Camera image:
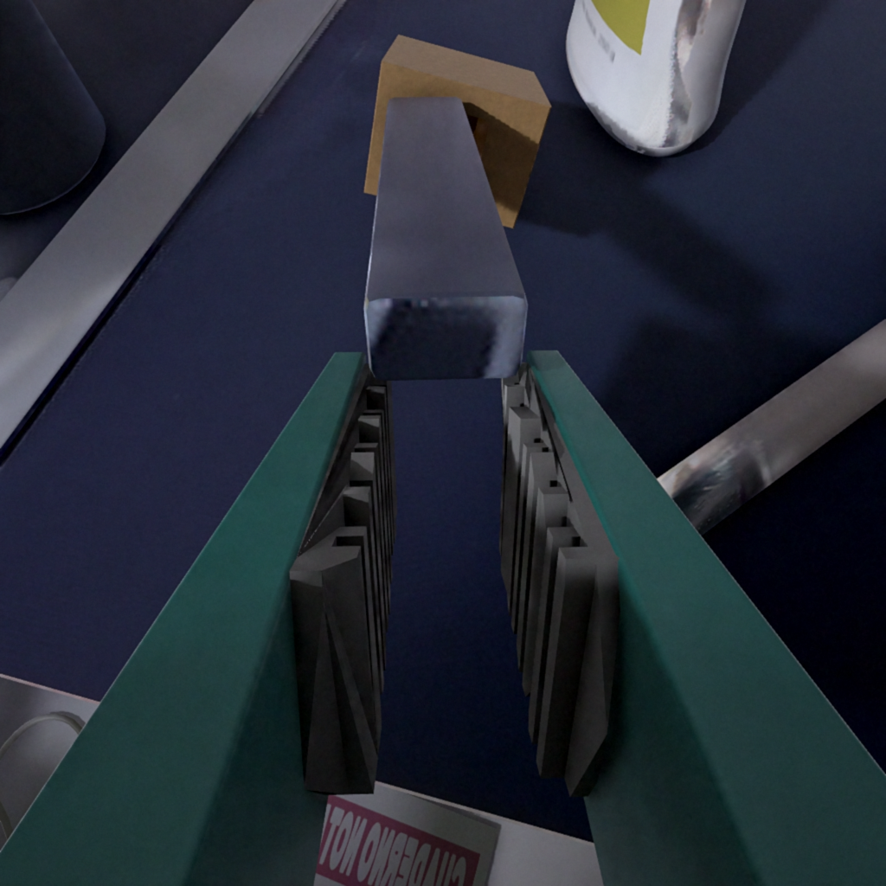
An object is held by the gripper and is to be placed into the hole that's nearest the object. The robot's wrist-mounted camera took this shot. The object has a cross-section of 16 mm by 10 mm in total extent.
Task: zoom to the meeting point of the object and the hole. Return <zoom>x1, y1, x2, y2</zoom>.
<zoom>290, 0, 530, 240</zoom>
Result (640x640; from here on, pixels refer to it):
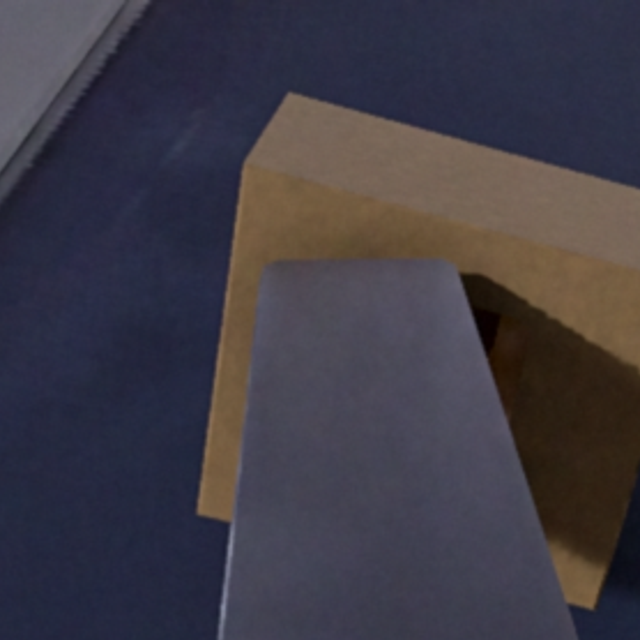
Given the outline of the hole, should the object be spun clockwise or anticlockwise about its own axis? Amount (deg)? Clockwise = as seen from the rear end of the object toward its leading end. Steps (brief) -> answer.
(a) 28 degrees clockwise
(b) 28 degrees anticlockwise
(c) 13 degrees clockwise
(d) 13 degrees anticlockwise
Across its leading end, its midline runs from x=262, y=327 to x=458, y=326
Matched to the hole, that would run from x=263, y=303 to x=455, y=349
So it's rolled about 13° anticlockwise
Final answer: c
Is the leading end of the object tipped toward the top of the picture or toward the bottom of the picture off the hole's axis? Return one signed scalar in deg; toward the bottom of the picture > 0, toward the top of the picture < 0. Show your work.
Leading end at x=360, y=326
50 mm back along its center line: x=380, y=537
If it were straight, that would be at x=317, y=538
The difference has a component of 1.3 px toward the top of the picture
At about 17.91 px/mm, that's 1.3 / 17.91 = 0.1 mm
Its rear end leans asin(0.1 / 50) = 0° that way
Final answer: 0
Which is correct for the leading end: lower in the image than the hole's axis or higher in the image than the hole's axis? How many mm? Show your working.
Leading end at x=360, y=326, hole at x=409, y=375
Gap along the axis ≈ 3.8 mm
Pushed straight in, it lands at x=362, y=315
Its miss has a component of 58.8 px toward the top of the picture
Scale that way ≈ 13.15 px/mm
Offset = 58.8 / 13.15 = 4.5 mm
Final answer: 4.5 mm higher
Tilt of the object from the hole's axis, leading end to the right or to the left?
Left
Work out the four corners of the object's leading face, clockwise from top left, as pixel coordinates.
x=258, y=257, x=459, y=255, x=456, y=392, x=265, y=394
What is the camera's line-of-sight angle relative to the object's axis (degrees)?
12
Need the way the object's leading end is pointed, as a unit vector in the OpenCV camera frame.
[-0.05, -0.65, 0.76]
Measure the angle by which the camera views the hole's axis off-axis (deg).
14
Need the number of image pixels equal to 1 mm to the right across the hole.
11.7
